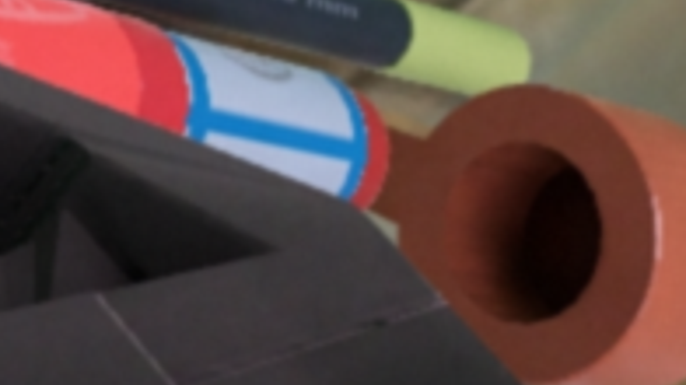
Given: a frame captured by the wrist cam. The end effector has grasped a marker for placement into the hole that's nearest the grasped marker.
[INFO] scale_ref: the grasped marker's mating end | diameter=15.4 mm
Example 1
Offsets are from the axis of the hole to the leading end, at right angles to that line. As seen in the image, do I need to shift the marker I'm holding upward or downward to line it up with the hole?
downward

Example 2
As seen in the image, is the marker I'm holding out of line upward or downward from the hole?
upward

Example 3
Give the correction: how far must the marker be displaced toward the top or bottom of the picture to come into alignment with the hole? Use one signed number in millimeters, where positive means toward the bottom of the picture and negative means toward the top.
+4.4 mm
